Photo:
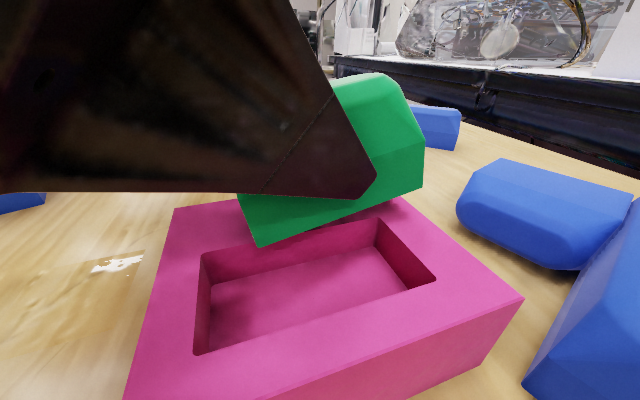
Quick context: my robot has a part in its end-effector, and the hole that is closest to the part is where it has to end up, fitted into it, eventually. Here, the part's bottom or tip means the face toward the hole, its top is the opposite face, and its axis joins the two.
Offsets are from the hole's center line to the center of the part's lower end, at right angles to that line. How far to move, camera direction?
30.7 mm toward the camera.
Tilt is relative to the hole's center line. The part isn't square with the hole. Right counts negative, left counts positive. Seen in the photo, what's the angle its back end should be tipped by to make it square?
-10.2°
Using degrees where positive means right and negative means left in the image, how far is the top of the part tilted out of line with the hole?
-10.2°
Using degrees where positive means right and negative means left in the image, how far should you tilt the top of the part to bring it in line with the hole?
10.2°
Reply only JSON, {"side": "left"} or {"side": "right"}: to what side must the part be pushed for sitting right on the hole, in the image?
{"side": "left"}
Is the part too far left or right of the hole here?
right
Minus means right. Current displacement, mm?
-5.4 mm
